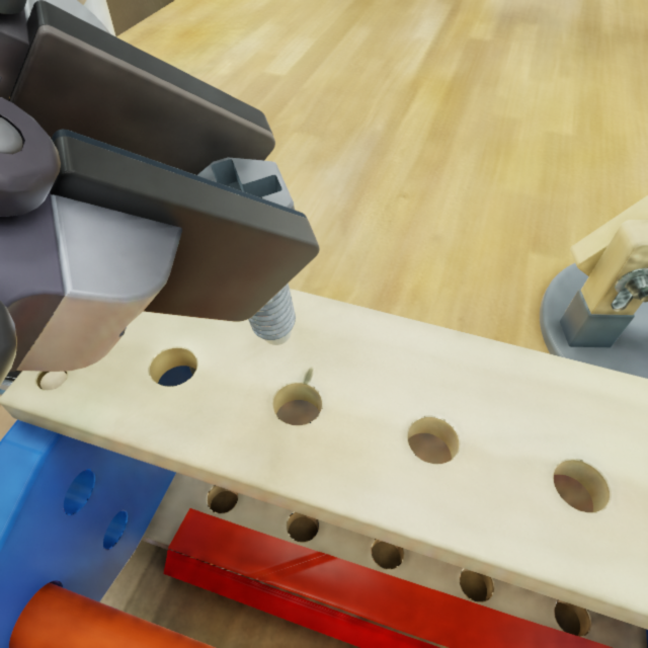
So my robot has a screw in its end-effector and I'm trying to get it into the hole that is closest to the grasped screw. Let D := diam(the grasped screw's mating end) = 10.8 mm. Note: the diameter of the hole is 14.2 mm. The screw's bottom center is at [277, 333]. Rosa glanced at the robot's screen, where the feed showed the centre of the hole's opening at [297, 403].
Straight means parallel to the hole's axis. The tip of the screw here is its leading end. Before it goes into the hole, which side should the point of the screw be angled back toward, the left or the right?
It should be angled back toward the left.
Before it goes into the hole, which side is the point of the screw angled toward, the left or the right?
It's angled toward the right.
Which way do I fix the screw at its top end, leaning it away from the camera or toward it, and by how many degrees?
Away from the camera, 12°
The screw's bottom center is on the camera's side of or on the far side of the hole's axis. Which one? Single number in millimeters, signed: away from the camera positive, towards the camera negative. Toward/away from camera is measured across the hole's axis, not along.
+4
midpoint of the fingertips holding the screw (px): [256, 218]
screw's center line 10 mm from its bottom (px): [271, 314]
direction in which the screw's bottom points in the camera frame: [0.05, 0.45, 0.89]
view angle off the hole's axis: 31 degrees
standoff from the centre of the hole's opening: 28 mm
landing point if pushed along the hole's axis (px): [282, 392]
